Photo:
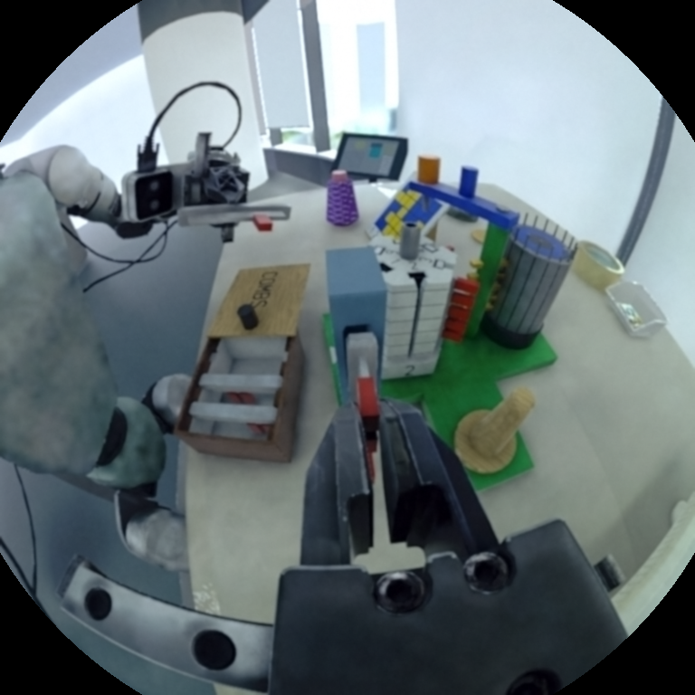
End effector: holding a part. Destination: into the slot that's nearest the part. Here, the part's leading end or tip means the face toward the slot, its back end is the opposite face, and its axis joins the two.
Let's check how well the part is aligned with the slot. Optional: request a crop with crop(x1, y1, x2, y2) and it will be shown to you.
crop(240, 300, 460, 520)
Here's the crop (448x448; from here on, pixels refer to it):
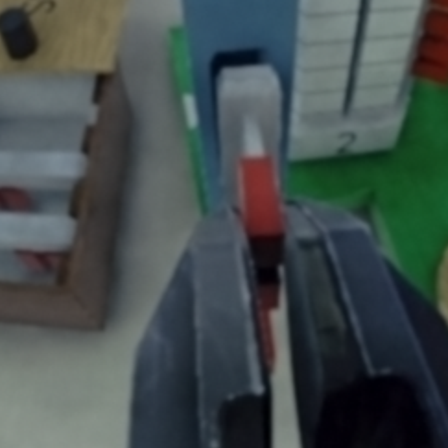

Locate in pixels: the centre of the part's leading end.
(248, 206)

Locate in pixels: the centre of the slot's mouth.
(244, 166)

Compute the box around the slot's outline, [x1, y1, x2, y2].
[208, 46, 273, 240]

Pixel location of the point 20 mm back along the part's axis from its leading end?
(256, 272)

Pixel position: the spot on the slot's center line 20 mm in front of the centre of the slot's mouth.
(254, 237)

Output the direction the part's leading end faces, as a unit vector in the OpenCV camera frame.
[-0.05, -0.58, 0.81]

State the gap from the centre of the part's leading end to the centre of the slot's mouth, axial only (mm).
10.7

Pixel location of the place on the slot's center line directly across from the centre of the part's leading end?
(249, 203)

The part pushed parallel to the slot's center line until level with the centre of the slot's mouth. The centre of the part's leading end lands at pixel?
(243, 169)

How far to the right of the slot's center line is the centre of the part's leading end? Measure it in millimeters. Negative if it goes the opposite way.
-0.4

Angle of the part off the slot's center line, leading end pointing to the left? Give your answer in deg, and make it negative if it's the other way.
0

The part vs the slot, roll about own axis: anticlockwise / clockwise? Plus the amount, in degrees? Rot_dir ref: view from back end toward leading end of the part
1 degree clockwise

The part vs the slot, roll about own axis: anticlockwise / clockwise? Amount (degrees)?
1 degree clockwise

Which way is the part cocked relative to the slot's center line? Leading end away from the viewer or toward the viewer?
away

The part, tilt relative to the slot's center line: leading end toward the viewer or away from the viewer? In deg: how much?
14 degrees away

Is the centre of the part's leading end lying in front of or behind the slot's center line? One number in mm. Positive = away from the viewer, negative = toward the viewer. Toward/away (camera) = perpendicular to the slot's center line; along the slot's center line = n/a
1.5

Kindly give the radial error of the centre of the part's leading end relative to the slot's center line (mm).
1.6
